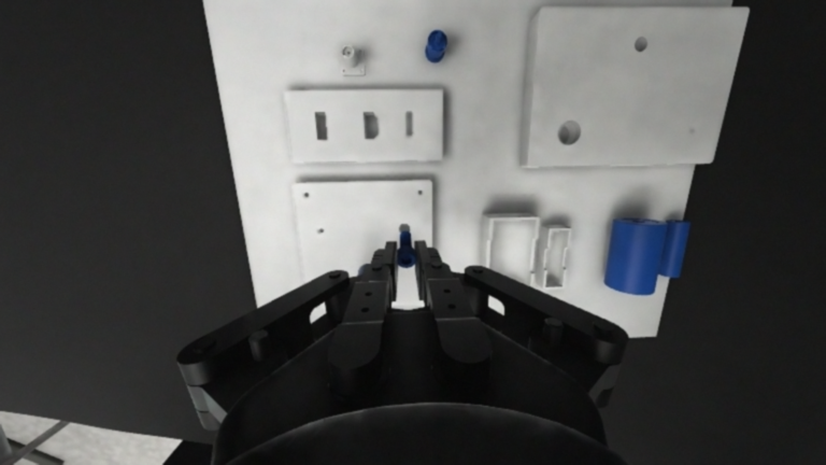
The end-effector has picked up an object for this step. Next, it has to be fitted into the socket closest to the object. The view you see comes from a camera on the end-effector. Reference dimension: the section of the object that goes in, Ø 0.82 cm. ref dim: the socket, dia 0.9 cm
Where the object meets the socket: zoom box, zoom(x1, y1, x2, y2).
zoom(350, 190, 460, 300)
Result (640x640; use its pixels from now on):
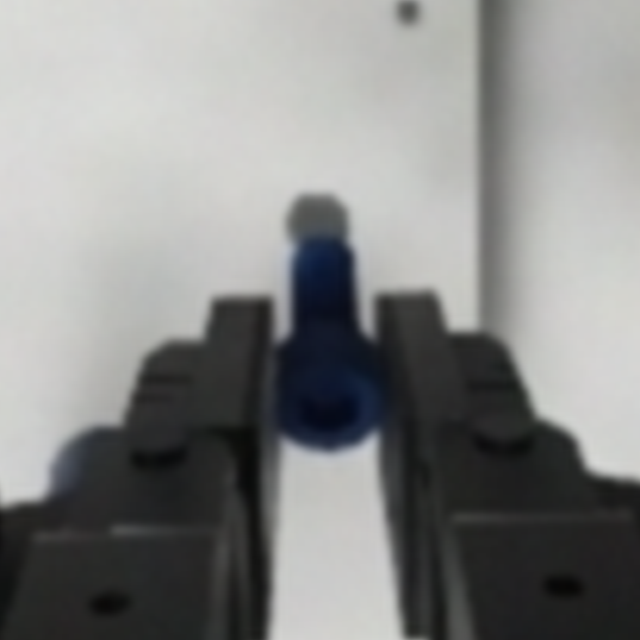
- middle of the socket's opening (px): (318, 224)
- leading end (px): (322, 259)
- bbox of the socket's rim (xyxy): [286, 193, 349, 255]
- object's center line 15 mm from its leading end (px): (325, 334)
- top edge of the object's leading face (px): (322, 232)
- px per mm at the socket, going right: 7.0
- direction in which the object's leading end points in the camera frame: [-0.05, -0.58, 0.81]
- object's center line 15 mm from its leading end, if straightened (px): (323, 288)
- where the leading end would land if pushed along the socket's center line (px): (321, 223)
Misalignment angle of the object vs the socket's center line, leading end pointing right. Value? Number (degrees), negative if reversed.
-1
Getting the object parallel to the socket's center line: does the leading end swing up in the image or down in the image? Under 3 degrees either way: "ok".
down
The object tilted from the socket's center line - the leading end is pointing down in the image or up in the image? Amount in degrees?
up, 23 degrees
